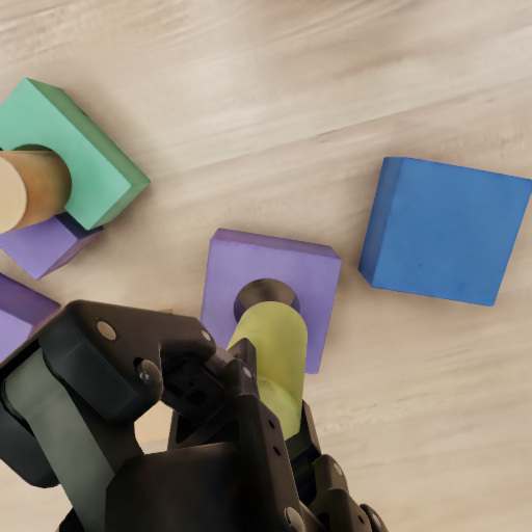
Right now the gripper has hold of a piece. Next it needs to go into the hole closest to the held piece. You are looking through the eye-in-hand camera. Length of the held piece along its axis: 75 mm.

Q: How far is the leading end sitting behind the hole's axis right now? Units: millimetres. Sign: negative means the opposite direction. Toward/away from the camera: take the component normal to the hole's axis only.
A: 5.9
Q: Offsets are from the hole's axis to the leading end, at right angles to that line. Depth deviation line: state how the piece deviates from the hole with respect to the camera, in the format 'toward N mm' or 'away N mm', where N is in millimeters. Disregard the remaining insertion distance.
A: away 5.9 mm
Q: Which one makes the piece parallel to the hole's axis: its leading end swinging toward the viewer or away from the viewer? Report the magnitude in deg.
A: Away, 1.2 deg
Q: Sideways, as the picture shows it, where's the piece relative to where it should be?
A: Too far right
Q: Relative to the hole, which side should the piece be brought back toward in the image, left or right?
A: Left
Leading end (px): (272, 333)
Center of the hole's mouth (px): (266, 310)
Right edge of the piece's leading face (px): (307, 335)
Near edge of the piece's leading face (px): (272, 300)
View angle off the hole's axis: 21.3 deg
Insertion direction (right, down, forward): [0.01, -0.26, 0.96]
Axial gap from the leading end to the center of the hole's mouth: 19.8 mm
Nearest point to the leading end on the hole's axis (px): (266, 323)
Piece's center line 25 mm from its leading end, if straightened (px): (272, 354)
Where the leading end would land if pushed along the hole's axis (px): (272, 319)
